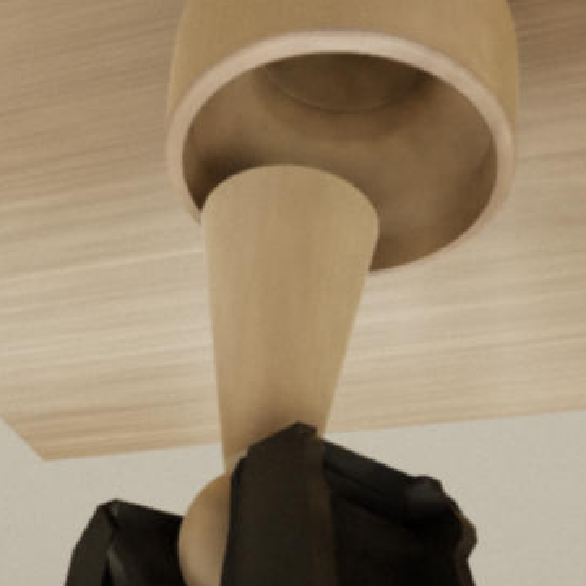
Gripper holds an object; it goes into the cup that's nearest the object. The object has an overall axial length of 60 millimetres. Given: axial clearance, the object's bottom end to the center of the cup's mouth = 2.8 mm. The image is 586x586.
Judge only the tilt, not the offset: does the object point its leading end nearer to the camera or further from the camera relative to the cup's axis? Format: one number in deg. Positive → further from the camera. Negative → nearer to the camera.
-1
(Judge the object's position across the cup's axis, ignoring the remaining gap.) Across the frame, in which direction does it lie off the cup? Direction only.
left
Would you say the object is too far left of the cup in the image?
Yes
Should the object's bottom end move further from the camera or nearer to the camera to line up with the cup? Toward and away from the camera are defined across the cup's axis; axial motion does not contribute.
Nearer
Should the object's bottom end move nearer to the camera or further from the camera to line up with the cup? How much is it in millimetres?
8 mm nearer
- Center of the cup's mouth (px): [338, 173]
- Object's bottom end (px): [289, 224]
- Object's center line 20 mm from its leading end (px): [279, 343]
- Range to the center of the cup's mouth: 16.2 cm
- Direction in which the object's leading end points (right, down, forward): [0.08, -0.88, 0.47]
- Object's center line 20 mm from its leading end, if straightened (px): [280, 342]
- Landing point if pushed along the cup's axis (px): [291, 209]
